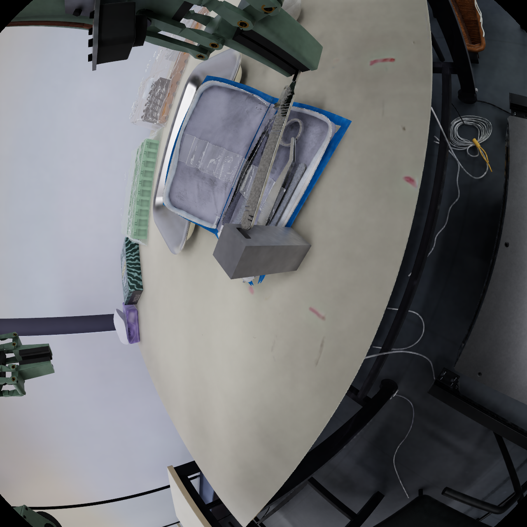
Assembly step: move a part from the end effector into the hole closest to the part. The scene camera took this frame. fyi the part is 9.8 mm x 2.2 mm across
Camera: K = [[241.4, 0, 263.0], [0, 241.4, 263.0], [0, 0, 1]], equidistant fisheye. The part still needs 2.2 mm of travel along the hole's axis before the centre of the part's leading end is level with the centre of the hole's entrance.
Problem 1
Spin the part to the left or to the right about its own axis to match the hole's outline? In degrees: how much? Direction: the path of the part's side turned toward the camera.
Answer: Unclear from this view: probably between 10.0° left and 19.0° right. A closer look or another angle would help.
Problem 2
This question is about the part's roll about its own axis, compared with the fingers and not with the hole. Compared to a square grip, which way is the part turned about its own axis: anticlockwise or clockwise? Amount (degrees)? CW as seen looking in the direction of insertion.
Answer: Unclear from this view: probably between 3.0° anticlockwise and 32.0° anticlockwise. I'd look again from closer, or from another side.
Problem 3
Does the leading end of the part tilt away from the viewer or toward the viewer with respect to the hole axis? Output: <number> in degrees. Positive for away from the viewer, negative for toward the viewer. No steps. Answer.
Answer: -18.6
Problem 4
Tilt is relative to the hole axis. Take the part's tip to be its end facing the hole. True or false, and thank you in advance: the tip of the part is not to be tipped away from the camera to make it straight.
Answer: False
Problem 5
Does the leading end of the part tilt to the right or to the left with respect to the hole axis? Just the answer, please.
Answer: right
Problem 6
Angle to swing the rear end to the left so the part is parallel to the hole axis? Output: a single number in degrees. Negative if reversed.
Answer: -6.9
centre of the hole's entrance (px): (243, 233)
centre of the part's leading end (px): (245, 230)
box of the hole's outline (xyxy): [235, 227, 251, 238]
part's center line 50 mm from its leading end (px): (270, 151)
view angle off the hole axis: 65.5°
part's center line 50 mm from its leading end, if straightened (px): (280, 152)
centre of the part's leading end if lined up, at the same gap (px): (244, 229)
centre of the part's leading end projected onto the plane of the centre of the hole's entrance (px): (243, 233)
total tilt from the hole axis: 19.8°
